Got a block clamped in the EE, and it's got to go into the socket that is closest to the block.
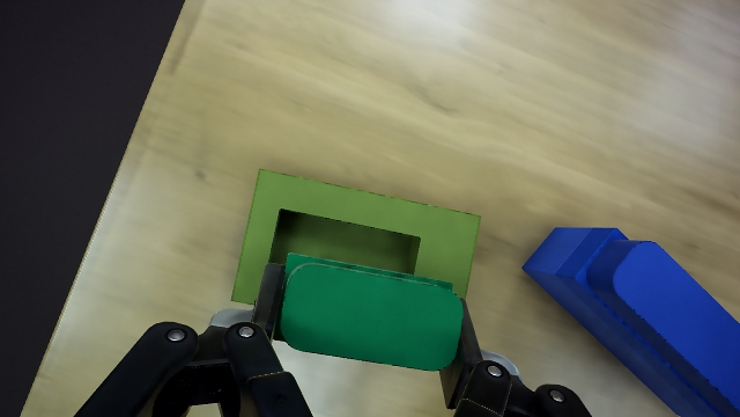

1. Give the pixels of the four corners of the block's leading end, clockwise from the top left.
x=288, y=252, x=427, y=277, x=415, y=347, x=274, y=324

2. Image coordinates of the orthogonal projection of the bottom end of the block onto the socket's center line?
x=345, y=261

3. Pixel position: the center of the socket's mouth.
x=344, y=259

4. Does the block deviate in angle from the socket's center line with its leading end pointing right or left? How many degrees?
1° left

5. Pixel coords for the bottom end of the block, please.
x=352, y=300

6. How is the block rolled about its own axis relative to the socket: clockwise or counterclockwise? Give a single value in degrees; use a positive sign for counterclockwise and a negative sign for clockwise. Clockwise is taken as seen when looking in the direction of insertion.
1

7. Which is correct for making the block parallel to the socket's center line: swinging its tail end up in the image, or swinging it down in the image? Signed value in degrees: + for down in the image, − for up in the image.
2

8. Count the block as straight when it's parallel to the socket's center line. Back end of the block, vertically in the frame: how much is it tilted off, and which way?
2°, up

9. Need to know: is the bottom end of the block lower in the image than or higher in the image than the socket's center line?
Lower
